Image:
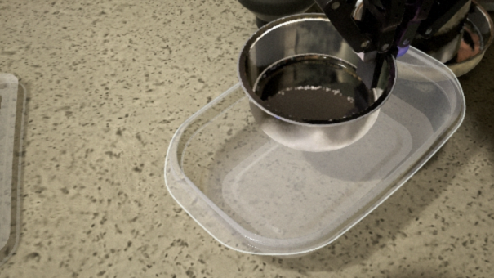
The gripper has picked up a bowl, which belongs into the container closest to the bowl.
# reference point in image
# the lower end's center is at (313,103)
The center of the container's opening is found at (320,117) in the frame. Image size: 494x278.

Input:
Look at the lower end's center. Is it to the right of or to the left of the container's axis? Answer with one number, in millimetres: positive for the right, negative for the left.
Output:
-5.5
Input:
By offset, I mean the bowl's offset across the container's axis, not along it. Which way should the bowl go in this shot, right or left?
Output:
It should go right.
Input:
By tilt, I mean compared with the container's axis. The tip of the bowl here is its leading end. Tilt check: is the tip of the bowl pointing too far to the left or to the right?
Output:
left
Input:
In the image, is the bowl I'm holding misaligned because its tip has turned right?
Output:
No
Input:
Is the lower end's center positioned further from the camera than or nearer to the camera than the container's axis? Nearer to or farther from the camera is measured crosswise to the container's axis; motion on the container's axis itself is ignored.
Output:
Further
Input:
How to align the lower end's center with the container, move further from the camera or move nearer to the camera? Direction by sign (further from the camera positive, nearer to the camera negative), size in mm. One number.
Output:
-6.5
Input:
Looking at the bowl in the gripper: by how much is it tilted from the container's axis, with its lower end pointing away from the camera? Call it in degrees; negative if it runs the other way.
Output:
5.9
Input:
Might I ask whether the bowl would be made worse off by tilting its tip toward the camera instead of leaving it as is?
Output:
No
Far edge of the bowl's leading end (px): (314,60)
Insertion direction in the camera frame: [0.04, 0.71, 0.70]
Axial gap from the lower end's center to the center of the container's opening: 8.2 mm
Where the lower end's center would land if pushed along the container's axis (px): (313,111)
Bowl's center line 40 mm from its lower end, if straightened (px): (314,62)
